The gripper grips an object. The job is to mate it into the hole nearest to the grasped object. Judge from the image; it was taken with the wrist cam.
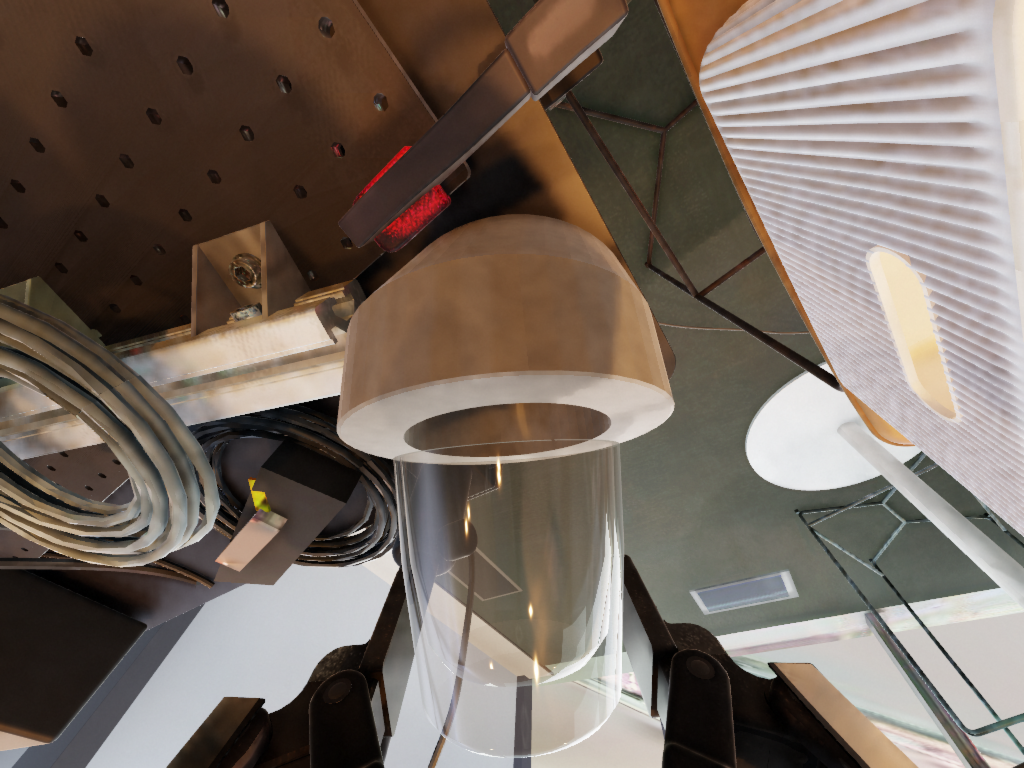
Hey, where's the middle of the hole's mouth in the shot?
[508, 436]
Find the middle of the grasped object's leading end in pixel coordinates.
[507, 453]
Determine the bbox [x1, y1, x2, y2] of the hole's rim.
[403, 403, 611, 457]
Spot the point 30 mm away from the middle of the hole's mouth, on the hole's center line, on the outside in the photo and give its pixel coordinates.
[514, 516]
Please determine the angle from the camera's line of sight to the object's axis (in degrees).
86
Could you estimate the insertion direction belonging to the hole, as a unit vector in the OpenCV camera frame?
[-0.07, -0.92, 0.37]
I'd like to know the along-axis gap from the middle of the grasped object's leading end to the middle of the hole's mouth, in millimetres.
9.5
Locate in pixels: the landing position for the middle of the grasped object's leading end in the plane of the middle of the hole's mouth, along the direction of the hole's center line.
[505, 427]
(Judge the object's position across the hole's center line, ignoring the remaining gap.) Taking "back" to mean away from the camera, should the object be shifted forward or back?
back
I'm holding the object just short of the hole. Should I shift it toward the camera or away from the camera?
I should shift it away from the camera.
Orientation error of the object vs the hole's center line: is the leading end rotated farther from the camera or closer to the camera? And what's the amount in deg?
7° closer
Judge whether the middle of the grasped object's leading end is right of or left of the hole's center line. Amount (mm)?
0.9 mm left
